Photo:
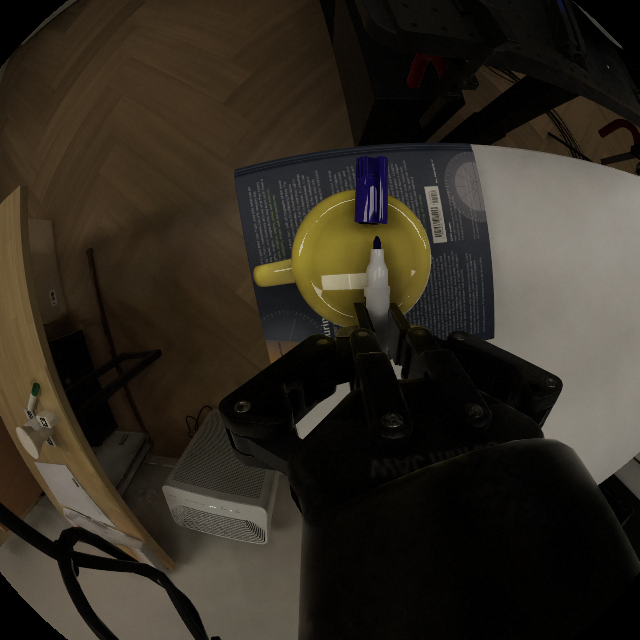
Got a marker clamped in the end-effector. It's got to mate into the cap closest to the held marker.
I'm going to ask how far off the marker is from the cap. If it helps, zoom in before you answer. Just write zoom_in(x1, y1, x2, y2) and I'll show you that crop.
zoom_in(320, 210, 420, 310)
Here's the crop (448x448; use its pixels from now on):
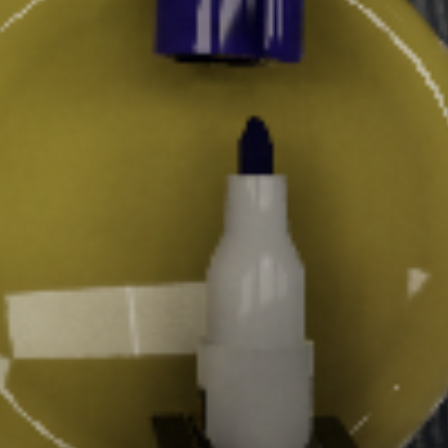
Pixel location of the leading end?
(255,116)
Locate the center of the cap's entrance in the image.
(216,60)
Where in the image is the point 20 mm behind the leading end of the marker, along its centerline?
(256,274)
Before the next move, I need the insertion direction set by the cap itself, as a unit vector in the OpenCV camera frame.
[0.03, -0.96, -0.26]
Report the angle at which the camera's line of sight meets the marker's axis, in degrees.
87.4
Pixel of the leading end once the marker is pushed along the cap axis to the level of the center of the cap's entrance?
(257,63)
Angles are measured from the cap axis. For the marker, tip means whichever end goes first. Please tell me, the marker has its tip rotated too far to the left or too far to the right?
Too far to the left.
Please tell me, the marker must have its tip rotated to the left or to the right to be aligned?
To the right.
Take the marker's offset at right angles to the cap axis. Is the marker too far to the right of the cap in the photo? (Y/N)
Y
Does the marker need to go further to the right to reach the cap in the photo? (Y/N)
N
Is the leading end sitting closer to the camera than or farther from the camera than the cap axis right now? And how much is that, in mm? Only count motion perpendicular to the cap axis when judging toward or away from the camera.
Hard to tell from this view: somewhere between 7 mm closer and 20 mm farther. I'd look again from closer, or from another side.
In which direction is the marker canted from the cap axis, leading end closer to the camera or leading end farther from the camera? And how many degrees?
0.2° farther
